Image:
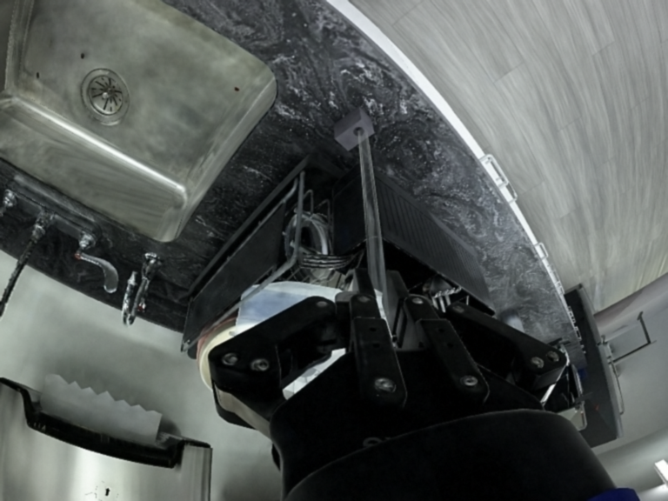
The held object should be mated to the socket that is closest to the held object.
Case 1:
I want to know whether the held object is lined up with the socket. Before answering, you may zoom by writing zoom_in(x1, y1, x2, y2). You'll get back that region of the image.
zoom_in(300, 90, 400, 190)
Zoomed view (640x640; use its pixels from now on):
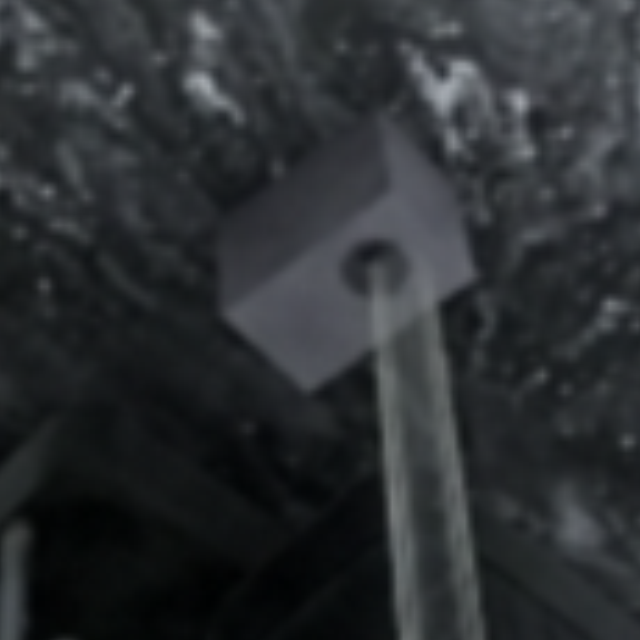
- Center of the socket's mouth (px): (375, 269)
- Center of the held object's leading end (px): (400, 273)
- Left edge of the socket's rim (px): (340, 274)
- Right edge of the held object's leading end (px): (430, 269)
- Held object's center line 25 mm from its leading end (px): (408, 343)
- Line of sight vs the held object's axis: 26°
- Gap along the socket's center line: 2.5 mm
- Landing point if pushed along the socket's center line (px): (398, 265)
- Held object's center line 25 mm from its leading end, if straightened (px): (413, 355)
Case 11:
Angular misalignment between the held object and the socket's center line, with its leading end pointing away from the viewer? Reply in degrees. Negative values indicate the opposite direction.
5
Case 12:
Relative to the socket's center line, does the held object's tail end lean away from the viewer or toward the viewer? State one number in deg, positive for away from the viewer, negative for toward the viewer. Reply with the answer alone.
-5
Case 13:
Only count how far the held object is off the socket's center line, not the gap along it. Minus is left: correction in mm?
-3.9 mm
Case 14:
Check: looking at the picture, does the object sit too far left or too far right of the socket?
Too far right
